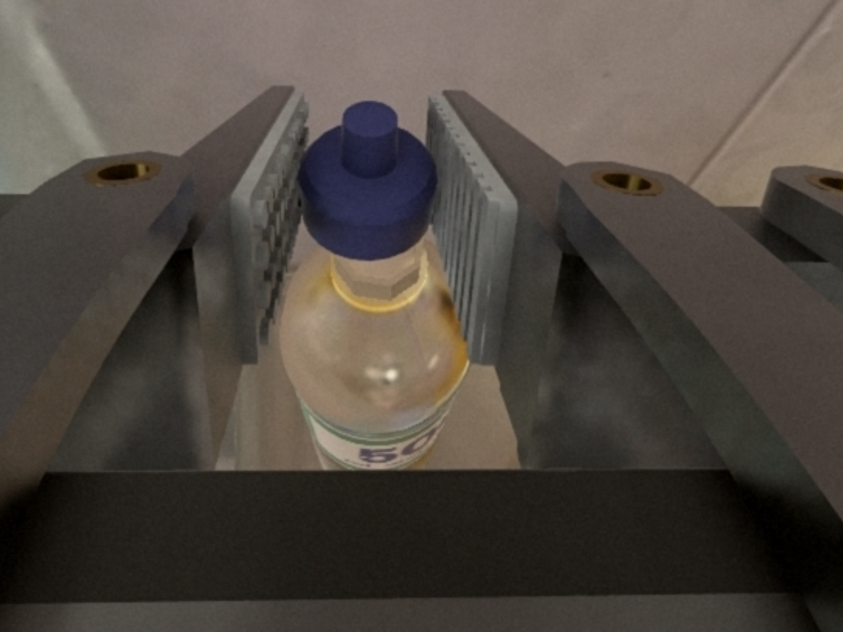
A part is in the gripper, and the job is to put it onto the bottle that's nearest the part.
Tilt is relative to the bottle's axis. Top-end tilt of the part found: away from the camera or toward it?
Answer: The top end is tilted 4° away from the camera.
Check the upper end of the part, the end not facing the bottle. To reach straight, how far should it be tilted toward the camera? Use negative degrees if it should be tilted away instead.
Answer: 4°
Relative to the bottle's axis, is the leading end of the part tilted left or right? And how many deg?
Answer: 1° left
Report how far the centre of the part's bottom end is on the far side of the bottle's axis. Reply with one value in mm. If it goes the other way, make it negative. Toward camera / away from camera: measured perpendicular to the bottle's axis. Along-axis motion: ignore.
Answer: -0.5
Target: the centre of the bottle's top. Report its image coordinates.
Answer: (379, 244)
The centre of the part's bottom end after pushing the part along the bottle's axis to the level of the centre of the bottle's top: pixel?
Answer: (367, 246)
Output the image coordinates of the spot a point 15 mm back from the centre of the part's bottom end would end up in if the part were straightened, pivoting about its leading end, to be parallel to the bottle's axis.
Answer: (366, 154)
